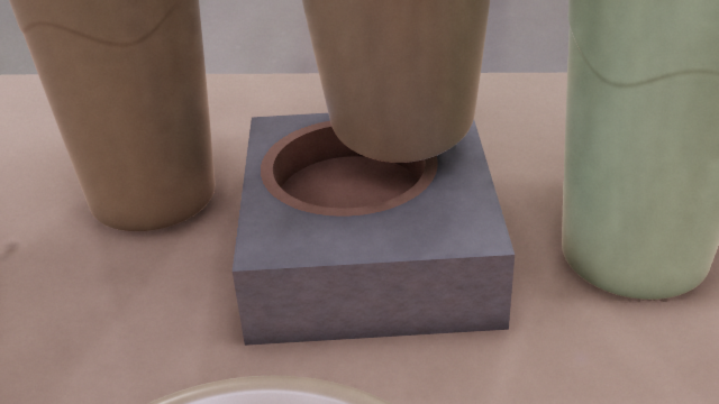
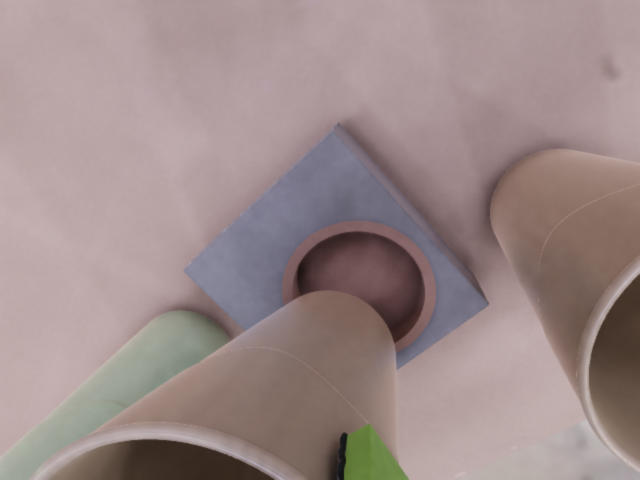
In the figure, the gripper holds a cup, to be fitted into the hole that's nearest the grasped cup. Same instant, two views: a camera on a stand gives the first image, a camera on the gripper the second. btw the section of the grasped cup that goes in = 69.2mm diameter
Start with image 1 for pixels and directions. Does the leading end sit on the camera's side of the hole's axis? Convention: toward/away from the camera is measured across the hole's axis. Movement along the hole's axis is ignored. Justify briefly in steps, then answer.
Image 1: leading end at (401,113), hole at (348,163)
Image 2: leading end at (331,352), hole at (357,294)
Let g be the gap along the axis, d the offset away from image 1's camera, and s the offset to the right in image 1
s ≈ 25.5 mm
In image 1 it looks 21.6 mm out along the axis: 0.84 g + 0.54 d - 0.02 s = 21.6
In image 2 it looks -12.1 mm across the axis (right is positive): 0.67 d - 0.74 s = -12.1
Solving: g = 19.8 mm, d = 10.1 mm
Final answer: no

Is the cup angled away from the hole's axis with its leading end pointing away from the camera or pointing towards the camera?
away

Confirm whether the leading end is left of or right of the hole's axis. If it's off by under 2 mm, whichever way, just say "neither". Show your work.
Leading end at (401,113), hole at (348,163)
Gap along the axis ≈ 19.9 mm
Pushed straight in, it lands at (402,149)
Its miss has a component of 54.1 px right
Scale that way ≈ 2.13 px/mm
Offset = 54.1 / 2.13 = 25.4 mm
Final answer: right

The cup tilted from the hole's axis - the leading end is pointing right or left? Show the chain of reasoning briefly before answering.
Leading end at (401,113)
50 mm back along its center line: (397,24)
If it were straight, that would be at (400,11)
The difference has a component of 3.6 px left
At about 2.37 px/mm, that's 3.6 / 2.37 = 1.5 mm
Its rear end leans asin(1.5 / 50) = 2° that way, so its leading end points right
Final answer: right
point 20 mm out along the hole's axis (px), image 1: (346,126)
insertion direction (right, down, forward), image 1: [0.04, 0.81, 0.58]
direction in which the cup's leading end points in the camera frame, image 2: [0.21, -0.14, 0.97]
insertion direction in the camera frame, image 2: [0.10, -0.32, 0.94]
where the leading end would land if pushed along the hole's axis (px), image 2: (333,333)

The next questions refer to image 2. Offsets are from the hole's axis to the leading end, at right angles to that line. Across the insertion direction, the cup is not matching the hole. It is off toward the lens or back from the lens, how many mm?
Back from the lens, 25.1 mm.

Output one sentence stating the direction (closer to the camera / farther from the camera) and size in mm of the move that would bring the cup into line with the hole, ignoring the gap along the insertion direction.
Move it 25.1 mm closer to the camera.
